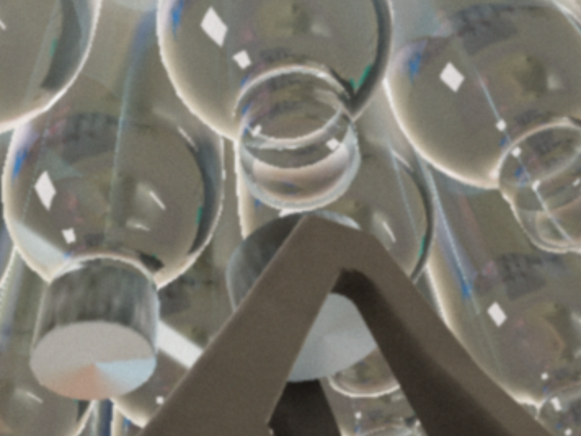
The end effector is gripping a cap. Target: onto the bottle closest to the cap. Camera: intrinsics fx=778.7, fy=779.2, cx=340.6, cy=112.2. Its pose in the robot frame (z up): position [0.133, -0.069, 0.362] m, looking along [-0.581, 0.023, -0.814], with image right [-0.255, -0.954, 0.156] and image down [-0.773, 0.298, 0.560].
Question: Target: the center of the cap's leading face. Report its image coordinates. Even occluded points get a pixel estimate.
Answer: (297, 263)
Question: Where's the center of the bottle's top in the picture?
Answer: (301, 166)
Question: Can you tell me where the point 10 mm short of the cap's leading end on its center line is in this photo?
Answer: (311, 303)
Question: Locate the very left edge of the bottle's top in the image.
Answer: (241, 176)
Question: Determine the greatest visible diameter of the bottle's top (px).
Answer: 120
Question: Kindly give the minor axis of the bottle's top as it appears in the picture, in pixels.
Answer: 93
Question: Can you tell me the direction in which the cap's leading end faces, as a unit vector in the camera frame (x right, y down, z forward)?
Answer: [-0.30, -0.60, 0.74]
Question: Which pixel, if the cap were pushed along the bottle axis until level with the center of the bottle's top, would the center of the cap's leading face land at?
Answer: (288, 203)
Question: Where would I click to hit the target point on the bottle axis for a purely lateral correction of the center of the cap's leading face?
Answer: (312, 223)
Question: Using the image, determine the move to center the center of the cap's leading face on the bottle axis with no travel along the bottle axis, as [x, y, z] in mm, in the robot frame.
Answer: [8.6, -5.5, 0.0]
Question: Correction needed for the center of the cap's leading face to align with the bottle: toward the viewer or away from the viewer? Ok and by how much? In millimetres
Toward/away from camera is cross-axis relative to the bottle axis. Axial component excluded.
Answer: 9.4 mm toward
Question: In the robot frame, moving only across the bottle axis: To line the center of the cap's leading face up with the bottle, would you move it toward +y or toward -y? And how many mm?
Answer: 5.5 mm -y
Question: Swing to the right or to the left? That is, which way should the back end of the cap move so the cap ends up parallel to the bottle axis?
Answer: Left
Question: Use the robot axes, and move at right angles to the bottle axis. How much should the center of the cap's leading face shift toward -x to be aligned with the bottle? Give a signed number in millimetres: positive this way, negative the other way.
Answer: -8.6
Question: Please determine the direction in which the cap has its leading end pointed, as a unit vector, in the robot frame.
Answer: [0.11, 0.13, -0.99]
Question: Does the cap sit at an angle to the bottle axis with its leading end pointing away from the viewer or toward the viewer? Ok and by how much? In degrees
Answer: 5° toward
